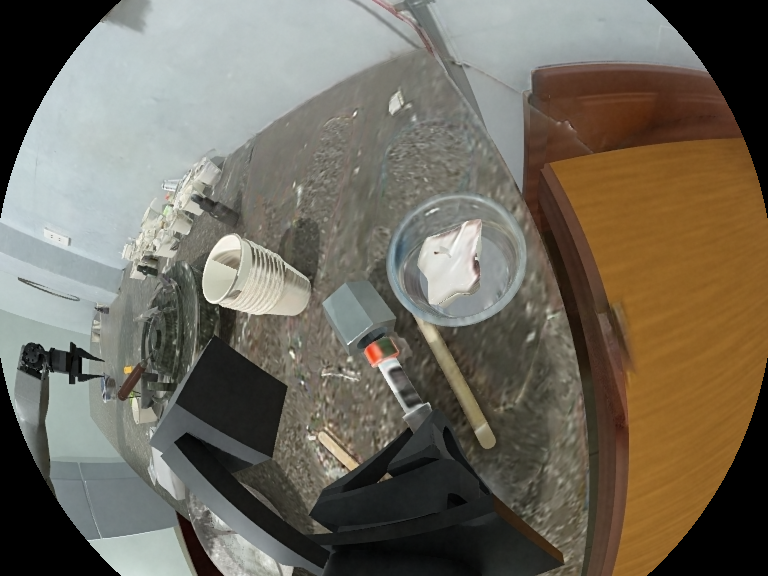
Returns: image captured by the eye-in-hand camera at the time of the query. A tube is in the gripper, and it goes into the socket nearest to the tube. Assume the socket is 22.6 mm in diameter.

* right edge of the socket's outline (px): [387, 328]
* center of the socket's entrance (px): [372, 338]
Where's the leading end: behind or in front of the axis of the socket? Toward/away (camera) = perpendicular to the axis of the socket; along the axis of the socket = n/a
behind
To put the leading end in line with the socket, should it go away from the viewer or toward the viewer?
toward
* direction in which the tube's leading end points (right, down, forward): [-0.49, -0.78, 0.39]
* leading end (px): [376, 343]
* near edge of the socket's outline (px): [368, 332]
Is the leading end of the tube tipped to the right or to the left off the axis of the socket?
right
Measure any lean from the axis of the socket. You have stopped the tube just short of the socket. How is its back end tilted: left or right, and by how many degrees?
Left, 4°
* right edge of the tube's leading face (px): [389, 336]
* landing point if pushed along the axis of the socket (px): [374, 341]
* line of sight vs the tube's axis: 77°
